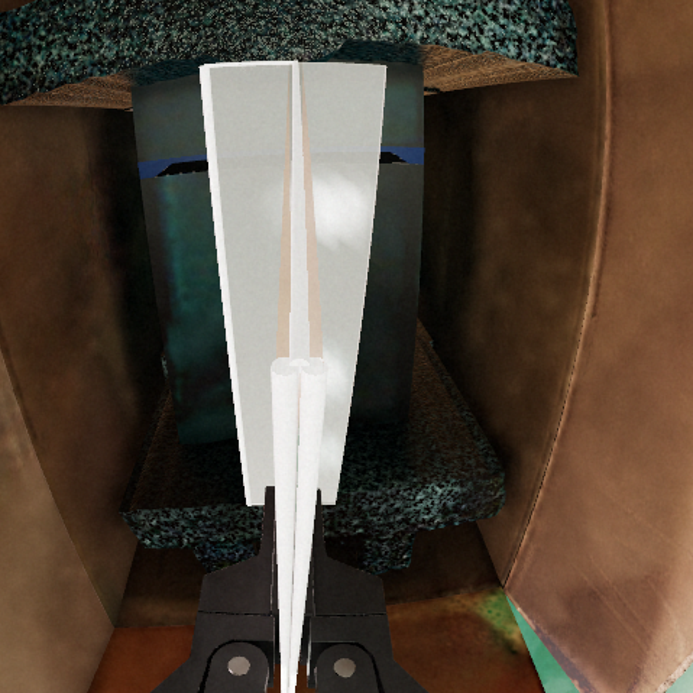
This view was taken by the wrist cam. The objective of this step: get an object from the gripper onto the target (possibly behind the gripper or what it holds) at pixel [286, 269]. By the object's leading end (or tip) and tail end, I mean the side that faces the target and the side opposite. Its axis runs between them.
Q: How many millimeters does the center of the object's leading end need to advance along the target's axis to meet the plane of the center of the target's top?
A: Hard to tell from this far: about 102 to 133 mm. A closer look would settle it.
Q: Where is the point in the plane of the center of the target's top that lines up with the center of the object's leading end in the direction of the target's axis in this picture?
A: (286, 268)
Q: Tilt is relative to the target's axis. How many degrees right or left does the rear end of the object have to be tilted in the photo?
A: 2° right.
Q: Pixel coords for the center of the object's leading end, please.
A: (292, 358)
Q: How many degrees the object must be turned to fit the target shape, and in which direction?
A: 2° counterclockwise
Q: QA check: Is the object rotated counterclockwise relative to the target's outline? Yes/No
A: No
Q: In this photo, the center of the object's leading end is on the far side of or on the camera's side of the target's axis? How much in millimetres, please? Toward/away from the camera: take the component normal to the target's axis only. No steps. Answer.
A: 0 mm
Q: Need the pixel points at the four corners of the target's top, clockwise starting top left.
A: (128, 76), (423, 62), (407, 434), (179, 443)
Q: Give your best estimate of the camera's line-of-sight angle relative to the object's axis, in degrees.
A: 44
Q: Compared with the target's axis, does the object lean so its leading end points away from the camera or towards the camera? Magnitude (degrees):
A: 18 degrees towards
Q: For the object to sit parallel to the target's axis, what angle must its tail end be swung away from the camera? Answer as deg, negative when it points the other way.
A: -18
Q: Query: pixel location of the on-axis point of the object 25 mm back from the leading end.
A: (294, 412)
